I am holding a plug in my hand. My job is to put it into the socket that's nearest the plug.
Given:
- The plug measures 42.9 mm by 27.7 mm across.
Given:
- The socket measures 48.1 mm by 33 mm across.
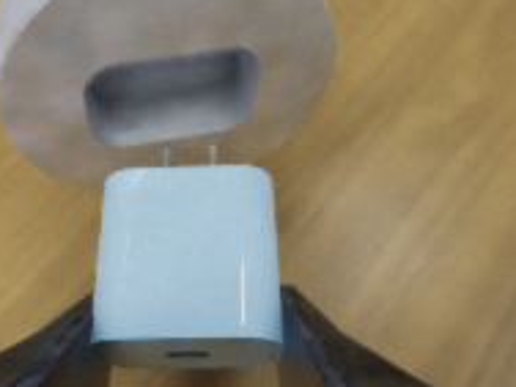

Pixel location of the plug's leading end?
(190, 144)

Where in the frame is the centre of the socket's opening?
(174, 101)

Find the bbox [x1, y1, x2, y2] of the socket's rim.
[84, 47, 260, 146]

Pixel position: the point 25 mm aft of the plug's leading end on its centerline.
(189, 224)

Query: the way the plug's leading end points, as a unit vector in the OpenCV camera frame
[0.01, -0.88, 0.48]

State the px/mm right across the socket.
3.6

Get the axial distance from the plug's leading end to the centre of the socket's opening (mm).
10.2 mm

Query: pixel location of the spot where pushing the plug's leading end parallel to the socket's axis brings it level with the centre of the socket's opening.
(182, 117)

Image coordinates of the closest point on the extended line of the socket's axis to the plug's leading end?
(181, 129)

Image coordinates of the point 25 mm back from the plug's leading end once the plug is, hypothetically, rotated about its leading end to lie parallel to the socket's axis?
(211, 220)

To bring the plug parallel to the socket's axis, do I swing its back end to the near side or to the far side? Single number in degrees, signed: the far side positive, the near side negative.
0

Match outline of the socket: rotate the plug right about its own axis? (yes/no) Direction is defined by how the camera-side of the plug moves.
yes

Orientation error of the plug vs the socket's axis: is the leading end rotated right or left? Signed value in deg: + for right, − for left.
13

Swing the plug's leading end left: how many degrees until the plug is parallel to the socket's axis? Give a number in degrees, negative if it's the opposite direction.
13

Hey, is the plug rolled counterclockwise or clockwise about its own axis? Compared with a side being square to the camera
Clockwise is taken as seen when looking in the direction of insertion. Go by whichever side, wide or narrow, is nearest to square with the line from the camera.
counterclockwise

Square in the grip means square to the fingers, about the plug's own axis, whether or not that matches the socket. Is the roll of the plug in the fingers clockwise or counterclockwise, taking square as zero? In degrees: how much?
counterclockwise, 2°

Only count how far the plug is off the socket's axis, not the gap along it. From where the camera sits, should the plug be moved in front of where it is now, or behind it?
in front

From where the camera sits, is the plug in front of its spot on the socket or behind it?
behind
